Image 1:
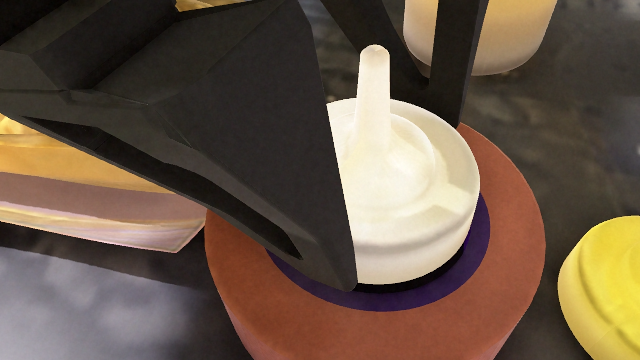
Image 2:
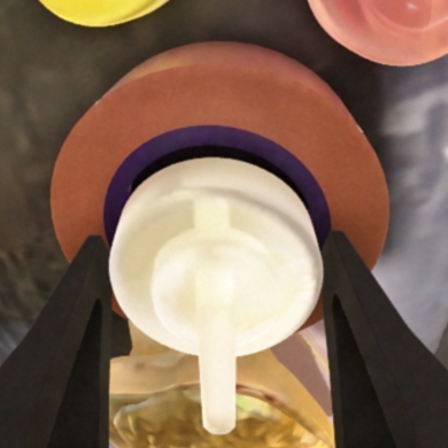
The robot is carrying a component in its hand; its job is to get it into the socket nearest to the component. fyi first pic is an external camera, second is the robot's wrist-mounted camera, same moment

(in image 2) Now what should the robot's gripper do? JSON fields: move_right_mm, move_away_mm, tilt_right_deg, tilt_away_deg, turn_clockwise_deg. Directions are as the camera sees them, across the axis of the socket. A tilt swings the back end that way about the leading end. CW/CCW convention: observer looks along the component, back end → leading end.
{"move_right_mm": -0.2, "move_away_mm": 0.0, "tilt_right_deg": -4, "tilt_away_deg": 2, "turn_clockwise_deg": 0}

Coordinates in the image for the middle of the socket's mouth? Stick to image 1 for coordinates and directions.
(370, 208)

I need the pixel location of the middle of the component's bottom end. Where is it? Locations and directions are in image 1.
(370, 200)

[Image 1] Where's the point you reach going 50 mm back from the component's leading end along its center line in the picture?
(375, 67)

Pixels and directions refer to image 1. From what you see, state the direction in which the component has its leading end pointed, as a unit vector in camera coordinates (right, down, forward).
[0.07, 0.58, 0.81]

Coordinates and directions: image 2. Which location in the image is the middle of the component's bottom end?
(215, 249)

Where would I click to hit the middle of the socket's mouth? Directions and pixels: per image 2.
(216, 239)

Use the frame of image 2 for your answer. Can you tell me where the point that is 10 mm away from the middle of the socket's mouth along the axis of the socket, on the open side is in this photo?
(213, 262)

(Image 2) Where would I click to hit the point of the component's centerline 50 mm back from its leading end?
(218, 410)

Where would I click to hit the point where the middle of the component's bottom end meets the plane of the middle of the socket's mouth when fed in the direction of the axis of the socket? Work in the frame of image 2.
(216, 239)

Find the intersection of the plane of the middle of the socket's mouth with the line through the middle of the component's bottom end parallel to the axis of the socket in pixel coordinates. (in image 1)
(369, 208)
